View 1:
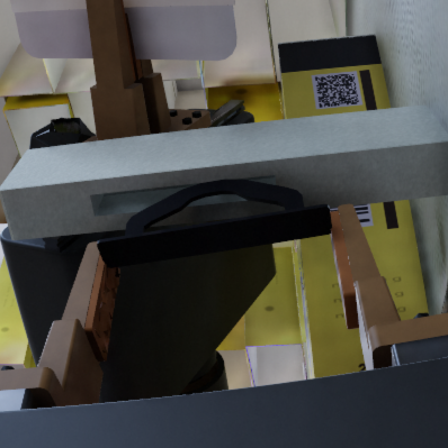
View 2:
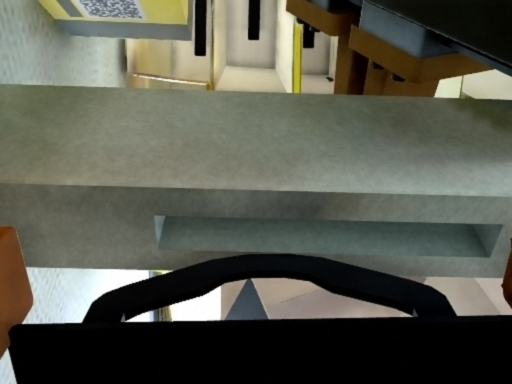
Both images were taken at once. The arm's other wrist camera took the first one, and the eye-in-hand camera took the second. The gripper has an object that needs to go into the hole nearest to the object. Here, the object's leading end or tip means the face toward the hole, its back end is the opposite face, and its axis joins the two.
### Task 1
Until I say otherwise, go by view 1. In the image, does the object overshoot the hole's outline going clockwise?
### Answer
No.
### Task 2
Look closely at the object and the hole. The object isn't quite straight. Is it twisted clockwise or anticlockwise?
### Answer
anticlockwise
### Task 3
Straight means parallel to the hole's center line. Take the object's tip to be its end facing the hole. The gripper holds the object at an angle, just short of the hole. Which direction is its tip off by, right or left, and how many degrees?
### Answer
Left, 4 degrees
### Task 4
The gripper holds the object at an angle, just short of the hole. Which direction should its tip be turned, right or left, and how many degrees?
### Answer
Right, 4 degrees
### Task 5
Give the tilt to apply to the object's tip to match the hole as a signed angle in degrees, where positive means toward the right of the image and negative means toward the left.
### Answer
+4°
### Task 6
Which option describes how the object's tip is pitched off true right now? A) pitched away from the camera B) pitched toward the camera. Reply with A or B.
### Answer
B
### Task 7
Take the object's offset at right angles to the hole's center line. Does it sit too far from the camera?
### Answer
No.
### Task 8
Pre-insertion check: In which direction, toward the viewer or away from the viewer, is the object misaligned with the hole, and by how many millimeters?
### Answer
Toward the viewer, 6.3 mm
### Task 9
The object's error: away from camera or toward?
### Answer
Toward the camera.
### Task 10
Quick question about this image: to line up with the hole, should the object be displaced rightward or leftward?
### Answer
It should be displaced leftward.
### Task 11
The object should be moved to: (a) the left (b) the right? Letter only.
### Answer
a
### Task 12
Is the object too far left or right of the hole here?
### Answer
right
